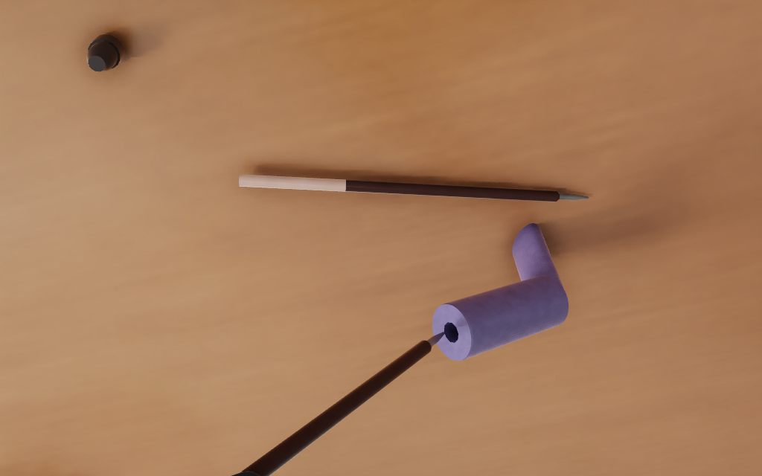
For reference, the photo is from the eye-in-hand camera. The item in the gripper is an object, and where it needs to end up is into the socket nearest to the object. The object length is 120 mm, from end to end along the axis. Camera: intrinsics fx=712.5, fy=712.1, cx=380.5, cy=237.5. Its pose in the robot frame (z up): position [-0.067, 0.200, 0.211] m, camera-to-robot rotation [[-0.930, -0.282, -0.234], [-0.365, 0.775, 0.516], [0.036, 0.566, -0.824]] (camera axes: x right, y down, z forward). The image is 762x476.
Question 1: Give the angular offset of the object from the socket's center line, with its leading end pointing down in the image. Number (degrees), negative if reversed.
-10
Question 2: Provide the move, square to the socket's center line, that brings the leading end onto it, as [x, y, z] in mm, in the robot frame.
[0.1, 2.0, -0.6]
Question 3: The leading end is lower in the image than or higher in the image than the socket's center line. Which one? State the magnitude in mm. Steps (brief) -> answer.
Leading end at (444, 332), socket at (451, 332)
Gap along the axis ≈ 4.0 mm
Pushed straight in, it lands at (454, 329)
Its miss has a component of 2.1 px up in the image
Scale that way ≈ 3.47 px/mm
Offset = 2.1 / 3.47 = 0.6 mm
So: Higher, 0.6 mm
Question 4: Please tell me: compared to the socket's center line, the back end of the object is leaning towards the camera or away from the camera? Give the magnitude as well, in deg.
Towards, 20 degrees
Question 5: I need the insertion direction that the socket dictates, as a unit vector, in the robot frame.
[-0.83, -0.12, -0.54]
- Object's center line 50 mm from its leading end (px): (348, 404)
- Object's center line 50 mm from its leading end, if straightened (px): (292, 381)
